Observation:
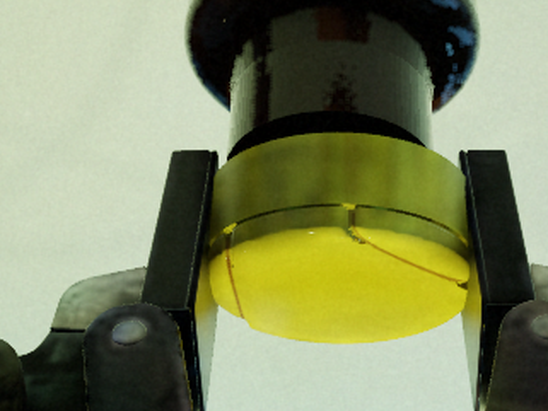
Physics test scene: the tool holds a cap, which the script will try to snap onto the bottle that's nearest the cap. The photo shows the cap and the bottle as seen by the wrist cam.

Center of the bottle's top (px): (330, 173)
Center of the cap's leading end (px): (340, 195)
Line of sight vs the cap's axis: 63.5°
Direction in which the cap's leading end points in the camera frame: [0.01, -0.84, 0.55]
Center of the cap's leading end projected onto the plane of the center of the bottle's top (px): (340, 178)
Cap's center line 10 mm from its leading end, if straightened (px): (339, 252)

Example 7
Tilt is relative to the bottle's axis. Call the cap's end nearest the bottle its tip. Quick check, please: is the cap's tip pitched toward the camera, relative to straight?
Yes

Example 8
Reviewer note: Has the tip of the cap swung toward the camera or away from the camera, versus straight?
The tip has swung 6.4° toward the camera.

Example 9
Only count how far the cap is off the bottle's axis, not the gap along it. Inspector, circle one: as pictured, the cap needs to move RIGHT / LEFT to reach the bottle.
Left

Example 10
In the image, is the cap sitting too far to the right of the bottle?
Yes
